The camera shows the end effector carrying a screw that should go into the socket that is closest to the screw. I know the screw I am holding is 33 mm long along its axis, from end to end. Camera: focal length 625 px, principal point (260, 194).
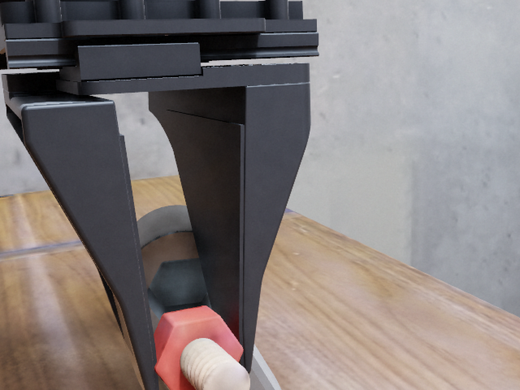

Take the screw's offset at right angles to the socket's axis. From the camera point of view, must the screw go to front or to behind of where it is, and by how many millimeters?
To front, 2.8 mm

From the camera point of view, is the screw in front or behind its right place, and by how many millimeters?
Behind, 2.8 mm

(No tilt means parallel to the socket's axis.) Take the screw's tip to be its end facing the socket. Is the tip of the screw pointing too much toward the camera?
No

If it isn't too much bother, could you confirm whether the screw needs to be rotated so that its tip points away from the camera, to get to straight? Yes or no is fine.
No

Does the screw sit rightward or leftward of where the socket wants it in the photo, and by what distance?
Leftward, 3.0 mm

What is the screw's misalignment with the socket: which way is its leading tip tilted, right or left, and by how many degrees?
Left, 13 degrees
